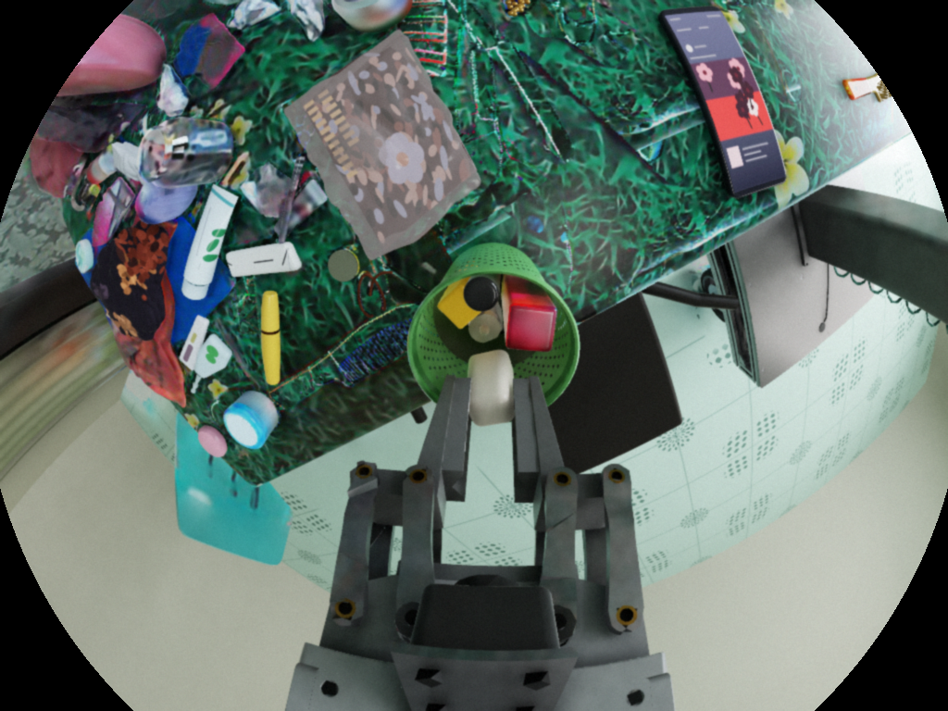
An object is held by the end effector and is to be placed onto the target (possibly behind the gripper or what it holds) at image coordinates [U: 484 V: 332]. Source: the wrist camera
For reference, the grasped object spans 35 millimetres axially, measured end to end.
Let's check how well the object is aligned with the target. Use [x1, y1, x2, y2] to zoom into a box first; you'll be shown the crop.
[440, 320, 550, 430]
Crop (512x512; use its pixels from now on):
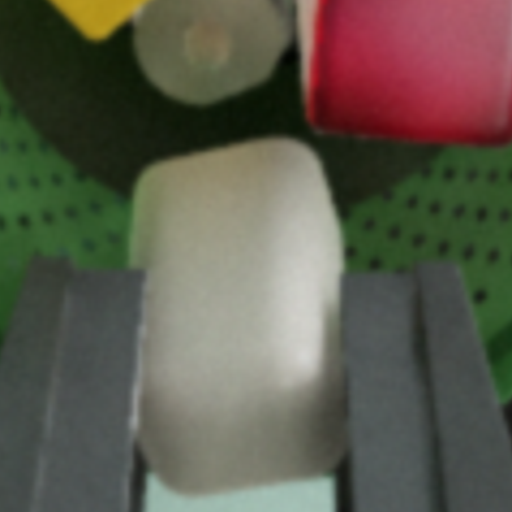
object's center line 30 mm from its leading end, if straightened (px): (237, 361)
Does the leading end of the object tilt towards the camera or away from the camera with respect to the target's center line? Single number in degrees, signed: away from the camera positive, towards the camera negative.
-13
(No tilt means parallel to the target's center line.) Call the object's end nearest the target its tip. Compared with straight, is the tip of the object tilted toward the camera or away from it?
The tip is tilted 13° toward the camera.
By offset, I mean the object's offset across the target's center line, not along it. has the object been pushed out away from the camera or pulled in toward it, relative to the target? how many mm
pushed out away from the camera, 3.8 mm
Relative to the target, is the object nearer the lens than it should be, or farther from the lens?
Farther
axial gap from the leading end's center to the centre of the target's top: 37.0 mm
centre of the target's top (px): (207, 55)
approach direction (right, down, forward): [0.05, -0.46, 0.89]
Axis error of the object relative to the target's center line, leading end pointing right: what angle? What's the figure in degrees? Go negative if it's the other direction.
-1
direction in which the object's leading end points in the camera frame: [0.04, -0.64, 0.77]
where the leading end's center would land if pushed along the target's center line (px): (241, 82)
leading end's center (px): (239, 214)
